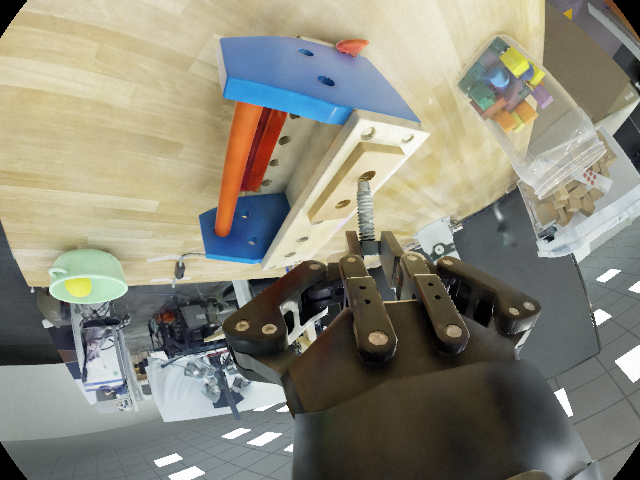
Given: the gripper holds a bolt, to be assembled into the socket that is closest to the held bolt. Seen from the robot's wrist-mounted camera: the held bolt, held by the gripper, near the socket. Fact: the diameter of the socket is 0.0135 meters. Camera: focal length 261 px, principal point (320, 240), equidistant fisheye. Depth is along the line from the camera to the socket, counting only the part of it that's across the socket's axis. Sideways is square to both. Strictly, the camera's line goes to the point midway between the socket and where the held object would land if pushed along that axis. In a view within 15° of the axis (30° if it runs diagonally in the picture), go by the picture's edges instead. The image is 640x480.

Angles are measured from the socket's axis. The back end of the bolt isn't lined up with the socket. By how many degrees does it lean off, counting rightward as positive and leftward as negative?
-21°
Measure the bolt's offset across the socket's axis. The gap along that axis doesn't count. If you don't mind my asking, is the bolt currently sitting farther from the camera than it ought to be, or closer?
closer
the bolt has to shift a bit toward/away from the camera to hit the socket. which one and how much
away, 2.4 mm
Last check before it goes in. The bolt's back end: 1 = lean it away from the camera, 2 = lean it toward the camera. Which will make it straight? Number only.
2
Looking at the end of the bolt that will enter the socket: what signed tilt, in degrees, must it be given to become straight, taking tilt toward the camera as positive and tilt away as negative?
-6°
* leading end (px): (363, 182)
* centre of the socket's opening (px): (367, 176)
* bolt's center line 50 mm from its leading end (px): (368, 254)
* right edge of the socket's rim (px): (375, 172)
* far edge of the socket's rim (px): (369, 180)
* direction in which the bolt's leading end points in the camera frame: [-0.04, -0.99, 0.10]
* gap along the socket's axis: 3.8 mm
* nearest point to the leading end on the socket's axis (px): (369, 180)
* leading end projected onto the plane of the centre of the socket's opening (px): (361, 178)
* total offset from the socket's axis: 5.1 mm
